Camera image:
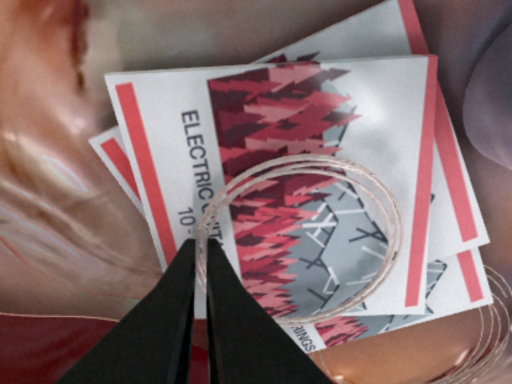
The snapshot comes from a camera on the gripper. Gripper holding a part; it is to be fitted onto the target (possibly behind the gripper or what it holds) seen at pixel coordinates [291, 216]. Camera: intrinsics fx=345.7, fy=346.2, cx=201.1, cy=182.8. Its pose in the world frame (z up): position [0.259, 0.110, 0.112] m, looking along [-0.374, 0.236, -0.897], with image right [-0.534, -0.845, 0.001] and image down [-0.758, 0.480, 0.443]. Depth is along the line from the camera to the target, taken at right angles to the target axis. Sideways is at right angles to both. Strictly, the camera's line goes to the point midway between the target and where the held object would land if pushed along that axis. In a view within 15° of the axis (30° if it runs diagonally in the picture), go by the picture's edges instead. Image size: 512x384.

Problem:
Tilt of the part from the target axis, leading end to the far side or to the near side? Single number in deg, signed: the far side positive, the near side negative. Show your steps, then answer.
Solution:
If it were straight, the part would be seen about 39° from end-on
It's seen about 39° from end-on
Its back end leans 39 - 39 = 0°
Answer: 0

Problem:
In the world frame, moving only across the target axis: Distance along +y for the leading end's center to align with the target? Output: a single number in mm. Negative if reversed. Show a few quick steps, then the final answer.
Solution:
Move right ≈ 2.3 mm, along [-0.12, -0.99, 0.00]
Move to the far side ≈ -8.8 mm, along [-0.99, 0.12, 0.00]
y: 2.3 × -0.99 + -8.8 × 0.12 = -3.3 mm
Answer: -3.3

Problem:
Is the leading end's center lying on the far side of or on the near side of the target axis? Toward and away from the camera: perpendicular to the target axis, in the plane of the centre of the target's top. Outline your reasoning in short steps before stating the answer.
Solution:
Leading end at (297, 247), target at (291, 216)
Gap along the axis ≈ 5.6 mm
Pushed straight on, it lands at (293, 237)
Its miss has a component of 20.9 px to the far side
Scale that way ≈ 2.38 px/mm
Offset = 20.9 / 2.38 = 8.8 mm
Answer: far side

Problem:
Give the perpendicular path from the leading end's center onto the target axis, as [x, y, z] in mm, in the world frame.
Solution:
[8.5, -3.4, 0.0]

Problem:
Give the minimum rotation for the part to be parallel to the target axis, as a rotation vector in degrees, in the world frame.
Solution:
[1, -1, 0]

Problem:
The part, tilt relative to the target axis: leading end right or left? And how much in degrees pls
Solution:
right, 1 degree

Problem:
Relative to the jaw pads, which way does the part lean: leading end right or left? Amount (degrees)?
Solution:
Can't tell exactly from this view: probably between 13 degrees left and 19 degrees right. I'd look again from closer, or from another side.

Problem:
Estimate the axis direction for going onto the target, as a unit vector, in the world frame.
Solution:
[0.00, 0.00, -1.00]

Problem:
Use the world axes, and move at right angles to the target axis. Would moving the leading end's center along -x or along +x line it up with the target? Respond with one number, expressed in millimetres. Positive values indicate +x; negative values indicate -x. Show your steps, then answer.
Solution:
Move right ≈ 2.3 mm, along [-0.12, -0.99, 0.00]
Move to the far side ≈ -8.8 mm, along [-0.99, 0.12, 0.00]
x: 2.3 × -0.12 + -8.8 × -0.99 = 8.4 mm
Answer: +8.4

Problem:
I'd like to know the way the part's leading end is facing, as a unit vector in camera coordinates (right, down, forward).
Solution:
[0.02, -0.44, 0.90]

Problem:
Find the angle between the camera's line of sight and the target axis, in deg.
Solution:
35 degrees
